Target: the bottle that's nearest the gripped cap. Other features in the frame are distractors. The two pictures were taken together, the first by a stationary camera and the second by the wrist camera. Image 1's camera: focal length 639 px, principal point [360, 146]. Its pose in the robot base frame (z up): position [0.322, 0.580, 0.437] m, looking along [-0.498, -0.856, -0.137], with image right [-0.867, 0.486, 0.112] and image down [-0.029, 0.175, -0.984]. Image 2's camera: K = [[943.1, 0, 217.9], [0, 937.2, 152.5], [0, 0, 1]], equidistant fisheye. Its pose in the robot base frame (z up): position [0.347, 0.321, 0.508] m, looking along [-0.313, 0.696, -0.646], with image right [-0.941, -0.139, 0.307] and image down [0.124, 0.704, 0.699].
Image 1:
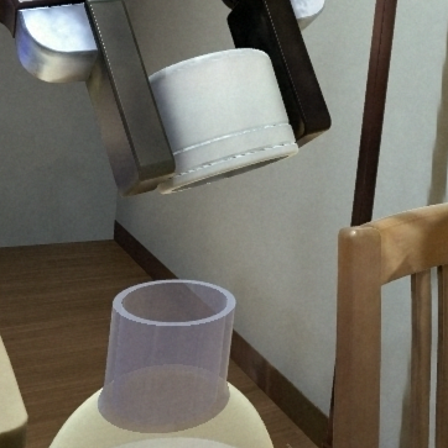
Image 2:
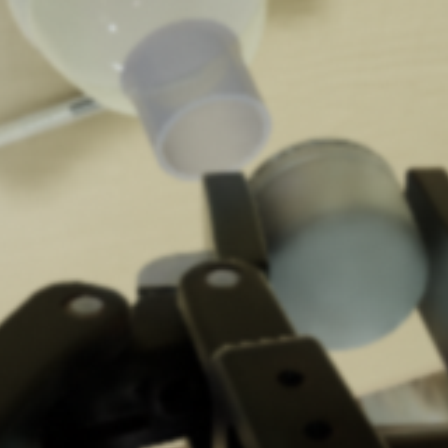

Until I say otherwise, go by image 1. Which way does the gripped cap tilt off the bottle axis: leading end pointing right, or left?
right

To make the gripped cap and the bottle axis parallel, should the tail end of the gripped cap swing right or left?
right

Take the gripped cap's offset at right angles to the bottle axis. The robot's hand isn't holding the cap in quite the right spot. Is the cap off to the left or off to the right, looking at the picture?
It's off to the right.

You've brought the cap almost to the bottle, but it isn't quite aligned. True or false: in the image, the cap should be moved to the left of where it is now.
True

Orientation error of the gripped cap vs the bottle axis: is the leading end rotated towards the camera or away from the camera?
towards

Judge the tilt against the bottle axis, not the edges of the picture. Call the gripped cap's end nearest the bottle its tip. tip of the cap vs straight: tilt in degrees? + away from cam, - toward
-15°

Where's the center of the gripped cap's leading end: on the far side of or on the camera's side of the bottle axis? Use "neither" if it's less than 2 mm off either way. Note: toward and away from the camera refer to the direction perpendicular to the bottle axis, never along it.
far side
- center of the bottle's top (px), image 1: [176, 300]
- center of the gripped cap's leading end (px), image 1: [231, 173]
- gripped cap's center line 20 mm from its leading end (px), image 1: [205, 87]
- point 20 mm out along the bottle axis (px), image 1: [183, 208]
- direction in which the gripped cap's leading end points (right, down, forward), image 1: [0.30, 0.95, -0.03]
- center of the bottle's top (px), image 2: [214, 139]
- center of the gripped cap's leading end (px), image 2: [318, 212]
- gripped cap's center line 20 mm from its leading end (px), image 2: [338, 269]
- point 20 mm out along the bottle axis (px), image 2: [247, 212]
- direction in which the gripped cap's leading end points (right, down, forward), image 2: [-0.07, -0.43, 0.90]
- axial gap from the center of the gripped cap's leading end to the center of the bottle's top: 2.6 cm
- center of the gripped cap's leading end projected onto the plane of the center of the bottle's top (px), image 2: [270, 116]
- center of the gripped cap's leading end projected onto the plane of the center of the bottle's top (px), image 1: [221, 287]

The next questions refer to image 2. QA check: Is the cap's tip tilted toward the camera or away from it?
The tip is tilted 25° away from the camera.

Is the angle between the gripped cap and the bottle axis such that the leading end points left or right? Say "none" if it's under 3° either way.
right
